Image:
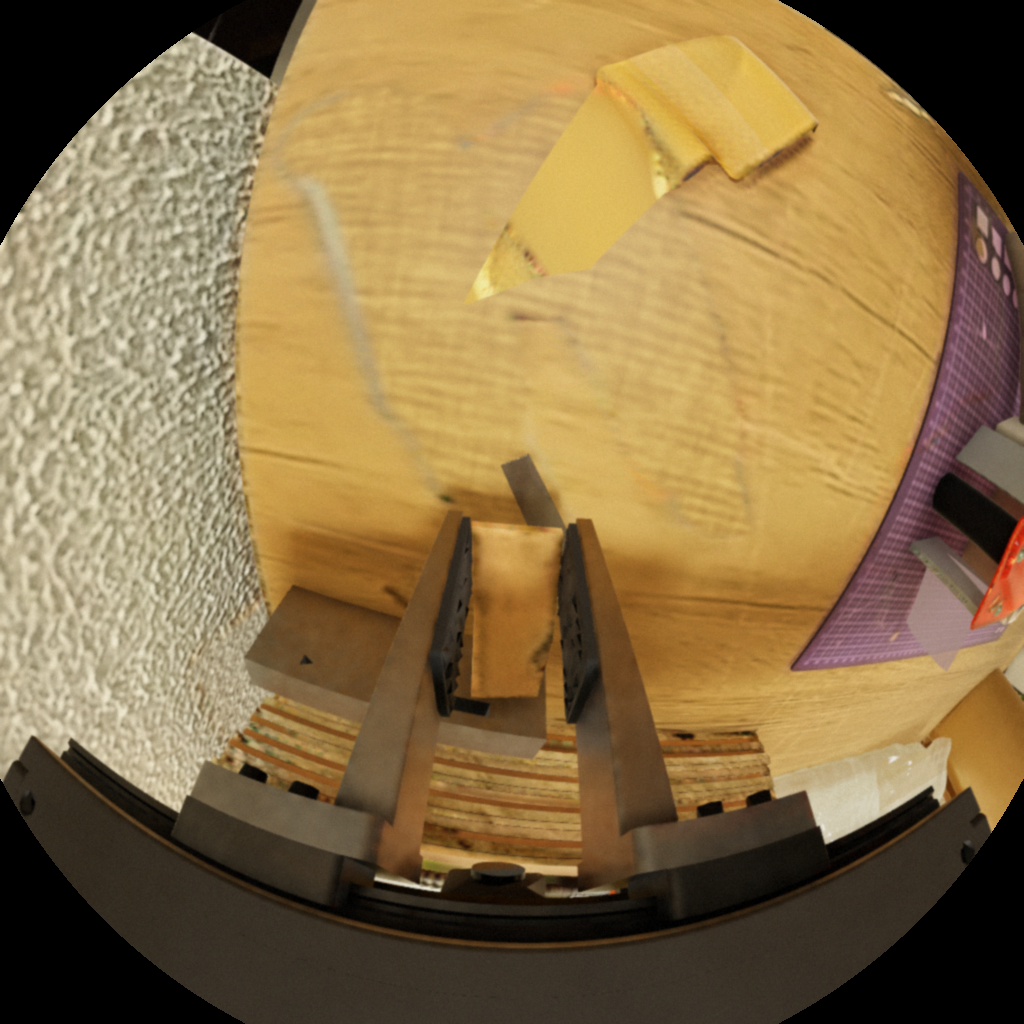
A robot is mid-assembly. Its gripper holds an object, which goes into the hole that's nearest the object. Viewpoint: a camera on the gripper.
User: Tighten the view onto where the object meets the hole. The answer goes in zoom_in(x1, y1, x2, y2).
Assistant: zoom_in(370, 430, 660, 720)
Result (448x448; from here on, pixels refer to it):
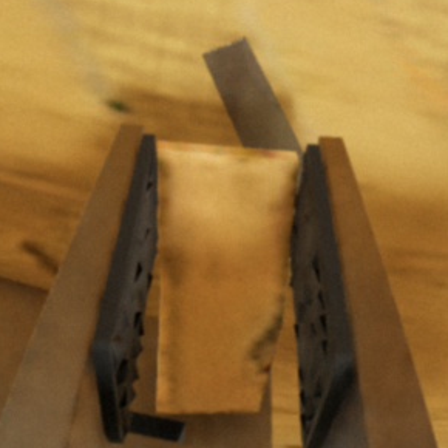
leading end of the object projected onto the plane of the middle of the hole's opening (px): [195, 435]
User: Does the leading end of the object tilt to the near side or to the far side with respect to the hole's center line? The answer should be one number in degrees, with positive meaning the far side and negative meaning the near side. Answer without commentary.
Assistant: 3
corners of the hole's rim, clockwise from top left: [77, 398], [185, 422], [183, 443], [72, 419]
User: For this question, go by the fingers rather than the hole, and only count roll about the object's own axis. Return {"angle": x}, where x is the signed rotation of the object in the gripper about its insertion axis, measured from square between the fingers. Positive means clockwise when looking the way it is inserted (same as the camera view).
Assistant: {"angle": -7}
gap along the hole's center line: 12.4 mm
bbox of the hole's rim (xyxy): [72, 398, 185, 443]
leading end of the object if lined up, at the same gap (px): [137, 395]
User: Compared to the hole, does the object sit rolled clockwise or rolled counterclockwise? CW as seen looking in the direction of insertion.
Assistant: counterclockwise
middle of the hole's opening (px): [129, 421]
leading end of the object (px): [207, 409]
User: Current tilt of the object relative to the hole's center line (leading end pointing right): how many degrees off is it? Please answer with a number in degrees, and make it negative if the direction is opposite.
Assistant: 11
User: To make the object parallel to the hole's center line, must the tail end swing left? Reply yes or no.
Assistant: no
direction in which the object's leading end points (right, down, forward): [-0.07, 0.86, 0.50]
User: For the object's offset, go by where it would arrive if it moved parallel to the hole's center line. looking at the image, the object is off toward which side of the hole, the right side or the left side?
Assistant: the right side
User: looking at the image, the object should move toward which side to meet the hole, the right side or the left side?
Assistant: the left side
